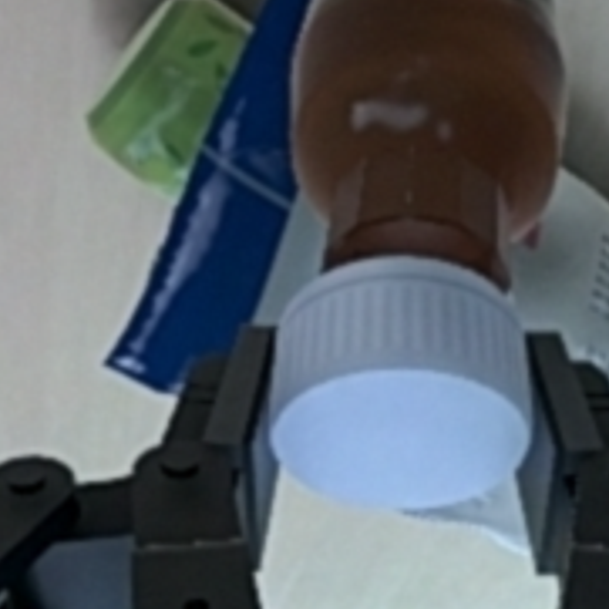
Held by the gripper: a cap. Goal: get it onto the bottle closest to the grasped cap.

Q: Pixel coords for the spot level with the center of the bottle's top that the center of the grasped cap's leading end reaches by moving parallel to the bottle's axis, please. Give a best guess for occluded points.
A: [406, 270]
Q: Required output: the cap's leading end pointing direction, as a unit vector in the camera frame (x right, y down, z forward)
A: [0.00, -0.62, 0.78]
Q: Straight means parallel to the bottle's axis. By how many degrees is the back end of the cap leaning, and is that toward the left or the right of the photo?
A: 4°, toward the right.
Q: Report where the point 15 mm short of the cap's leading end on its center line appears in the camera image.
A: [400, 415]
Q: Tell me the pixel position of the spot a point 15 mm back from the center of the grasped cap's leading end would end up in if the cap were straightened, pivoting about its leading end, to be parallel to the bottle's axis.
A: [392, 414]
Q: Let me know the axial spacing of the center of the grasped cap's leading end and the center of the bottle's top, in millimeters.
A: 14.9
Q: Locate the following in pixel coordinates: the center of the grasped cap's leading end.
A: [400, 338]
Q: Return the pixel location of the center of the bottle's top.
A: [414, 284]
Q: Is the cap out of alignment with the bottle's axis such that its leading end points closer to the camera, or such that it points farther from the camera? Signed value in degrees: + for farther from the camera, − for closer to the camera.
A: 0
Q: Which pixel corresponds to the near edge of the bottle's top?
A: [420, 213]
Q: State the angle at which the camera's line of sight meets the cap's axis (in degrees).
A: 50
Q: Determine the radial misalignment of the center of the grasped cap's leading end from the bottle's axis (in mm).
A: 3.4
